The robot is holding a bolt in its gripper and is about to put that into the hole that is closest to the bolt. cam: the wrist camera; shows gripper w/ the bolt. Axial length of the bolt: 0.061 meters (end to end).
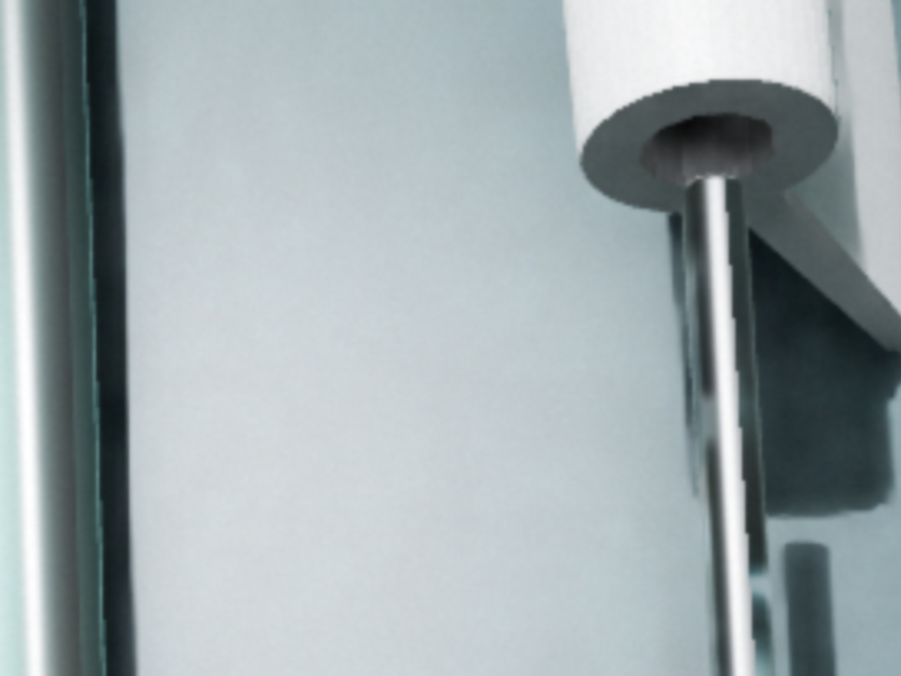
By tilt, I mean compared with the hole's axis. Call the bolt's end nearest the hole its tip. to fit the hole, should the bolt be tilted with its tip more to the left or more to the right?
left
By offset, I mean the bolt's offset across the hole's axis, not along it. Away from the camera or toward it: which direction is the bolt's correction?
Away from the camera.
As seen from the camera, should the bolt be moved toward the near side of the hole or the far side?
far
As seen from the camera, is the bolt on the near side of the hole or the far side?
near
